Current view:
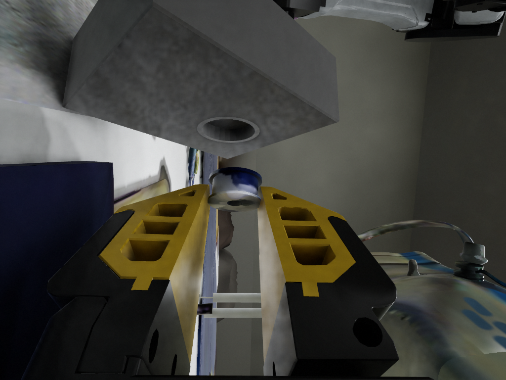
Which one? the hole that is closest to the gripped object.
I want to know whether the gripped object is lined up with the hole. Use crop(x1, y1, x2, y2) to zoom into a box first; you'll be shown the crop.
crop(170, 70, 320, 220)
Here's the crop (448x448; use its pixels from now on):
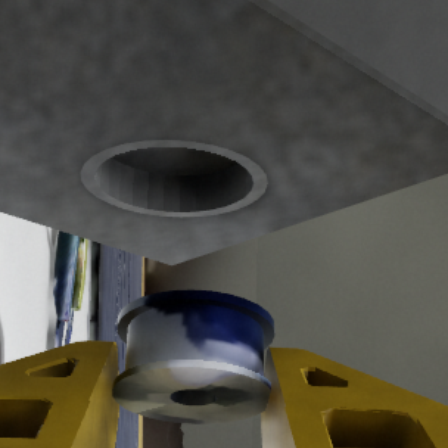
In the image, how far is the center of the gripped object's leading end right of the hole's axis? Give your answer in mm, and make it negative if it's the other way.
4
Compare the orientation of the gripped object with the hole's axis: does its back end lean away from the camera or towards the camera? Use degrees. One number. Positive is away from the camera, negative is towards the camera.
-9.9
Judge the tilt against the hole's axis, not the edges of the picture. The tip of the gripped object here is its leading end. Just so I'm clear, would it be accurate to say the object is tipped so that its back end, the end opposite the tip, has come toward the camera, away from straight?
Yes
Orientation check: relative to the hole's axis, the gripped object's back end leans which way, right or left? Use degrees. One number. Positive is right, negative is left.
-1.1
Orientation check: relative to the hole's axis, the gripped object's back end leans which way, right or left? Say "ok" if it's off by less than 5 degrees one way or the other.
ok
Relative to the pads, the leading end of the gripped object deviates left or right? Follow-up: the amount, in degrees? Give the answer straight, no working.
0.0 degrees
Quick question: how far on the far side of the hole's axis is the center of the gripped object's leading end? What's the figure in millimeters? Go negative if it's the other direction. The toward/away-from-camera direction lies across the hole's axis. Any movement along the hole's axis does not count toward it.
-5
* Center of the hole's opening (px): (174, 182)
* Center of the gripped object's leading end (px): (196, 325)
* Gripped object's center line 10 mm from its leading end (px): (193, 392)
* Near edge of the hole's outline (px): (174, 147)
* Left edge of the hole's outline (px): (95, 179)
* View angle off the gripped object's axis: 65.1 degrees
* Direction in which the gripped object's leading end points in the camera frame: [0.01, -0.92, 0.39]
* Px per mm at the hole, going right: 6.7
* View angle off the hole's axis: 66.3 degrees
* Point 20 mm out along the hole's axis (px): (171, 310)
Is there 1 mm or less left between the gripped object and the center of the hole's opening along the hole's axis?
No
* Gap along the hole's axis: 23 mm
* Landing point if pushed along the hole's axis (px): (199, 170)
